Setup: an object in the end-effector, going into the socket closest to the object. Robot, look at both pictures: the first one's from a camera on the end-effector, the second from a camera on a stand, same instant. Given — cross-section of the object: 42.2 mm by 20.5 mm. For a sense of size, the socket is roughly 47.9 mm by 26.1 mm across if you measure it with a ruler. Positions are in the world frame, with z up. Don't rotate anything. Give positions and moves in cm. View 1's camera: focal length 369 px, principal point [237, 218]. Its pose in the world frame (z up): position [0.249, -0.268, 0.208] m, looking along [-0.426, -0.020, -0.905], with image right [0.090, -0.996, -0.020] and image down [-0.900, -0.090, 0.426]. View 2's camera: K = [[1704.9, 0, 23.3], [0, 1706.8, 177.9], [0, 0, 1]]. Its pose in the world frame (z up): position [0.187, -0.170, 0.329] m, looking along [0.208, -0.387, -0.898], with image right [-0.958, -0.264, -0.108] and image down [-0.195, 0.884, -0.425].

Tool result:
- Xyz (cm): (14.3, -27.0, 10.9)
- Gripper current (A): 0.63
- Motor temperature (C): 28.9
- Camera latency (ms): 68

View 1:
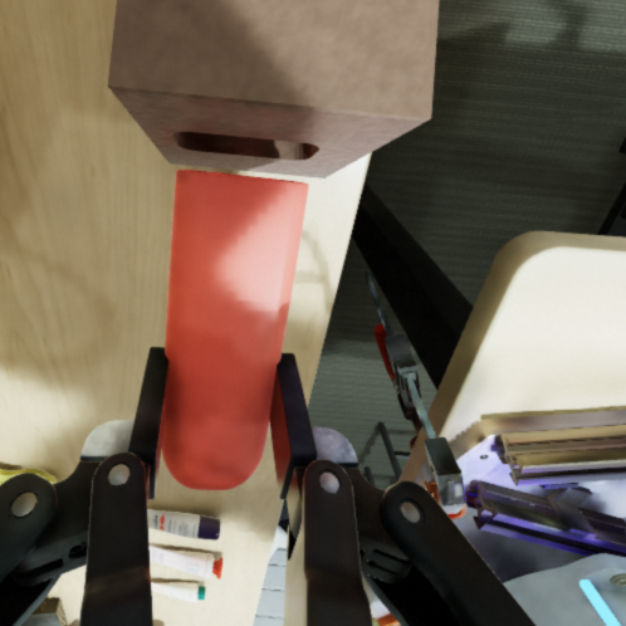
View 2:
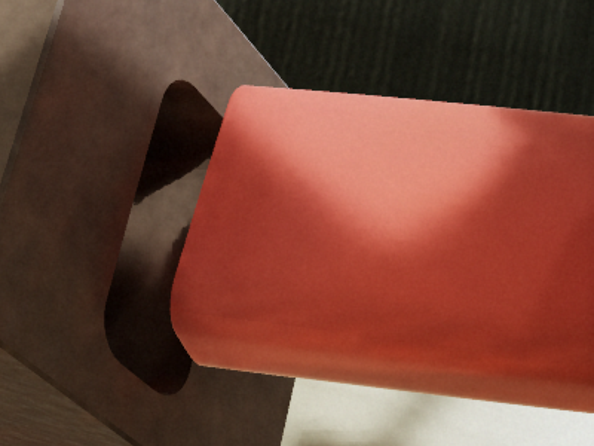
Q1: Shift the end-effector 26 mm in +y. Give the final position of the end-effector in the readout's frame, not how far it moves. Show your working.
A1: Now at (14.3, -27.0, 10.9)
Move by (0.0, 2.6, 0.0)
x: 14.3 + 0.0 = 14.3
y: -27.0 + 2.6 = -24.4
z: 10.9 + 0.0 = 10.9
Answer: (14.3, -24.4, 10.9)
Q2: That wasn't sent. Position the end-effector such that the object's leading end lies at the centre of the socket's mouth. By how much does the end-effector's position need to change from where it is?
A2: (0.7, 0.0, -0.9)
